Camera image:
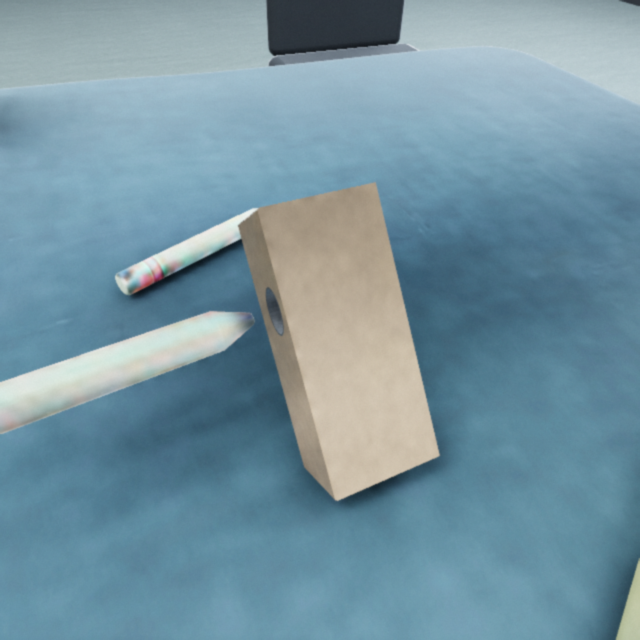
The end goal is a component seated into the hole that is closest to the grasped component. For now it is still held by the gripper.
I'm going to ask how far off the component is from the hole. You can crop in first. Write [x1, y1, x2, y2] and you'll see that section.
[130, 220, 340, 430]
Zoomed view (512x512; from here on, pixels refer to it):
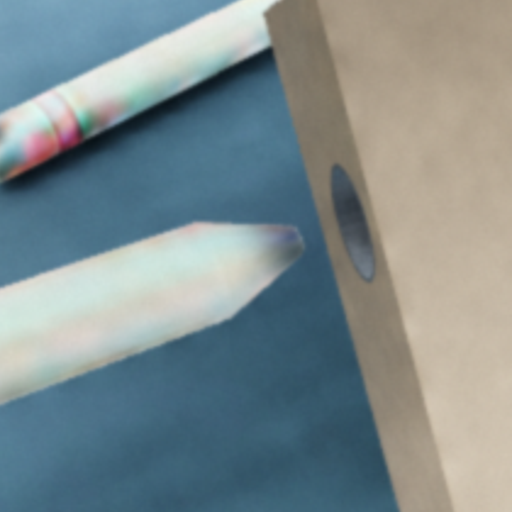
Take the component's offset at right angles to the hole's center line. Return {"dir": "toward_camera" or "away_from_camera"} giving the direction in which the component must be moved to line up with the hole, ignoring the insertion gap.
{"dir": "toward_camera"}
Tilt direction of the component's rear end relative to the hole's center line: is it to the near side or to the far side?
Near side
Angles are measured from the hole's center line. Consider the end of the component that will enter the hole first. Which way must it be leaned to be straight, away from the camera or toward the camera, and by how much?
Toward the camera, 4°
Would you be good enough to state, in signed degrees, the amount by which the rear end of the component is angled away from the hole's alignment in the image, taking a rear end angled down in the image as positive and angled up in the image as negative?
+3°
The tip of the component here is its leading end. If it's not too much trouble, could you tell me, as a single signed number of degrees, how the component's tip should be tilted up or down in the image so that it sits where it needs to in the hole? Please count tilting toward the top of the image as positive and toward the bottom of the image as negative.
-3°
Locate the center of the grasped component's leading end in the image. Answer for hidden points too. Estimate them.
[298, 239]
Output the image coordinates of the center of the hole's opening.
[352, 223]
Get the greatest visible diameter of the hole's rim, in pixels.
112 px
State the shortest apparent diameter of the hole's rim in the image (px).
26 px
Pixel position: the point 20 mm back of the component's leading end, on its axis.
[139, 296]
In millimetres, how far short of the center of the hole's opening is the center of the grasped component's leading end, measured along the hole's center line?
6 mm
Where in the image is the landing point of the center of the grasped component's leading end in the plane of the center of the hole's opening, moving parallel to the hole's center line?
[347, 225]
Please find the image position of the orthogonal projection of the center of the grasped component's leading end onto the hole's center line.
[302, 238]
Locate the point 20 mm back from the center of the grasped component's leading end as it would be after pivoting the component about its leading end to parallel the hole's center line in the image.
[135, 287]
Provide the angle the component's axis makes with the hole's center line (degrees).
6 deg
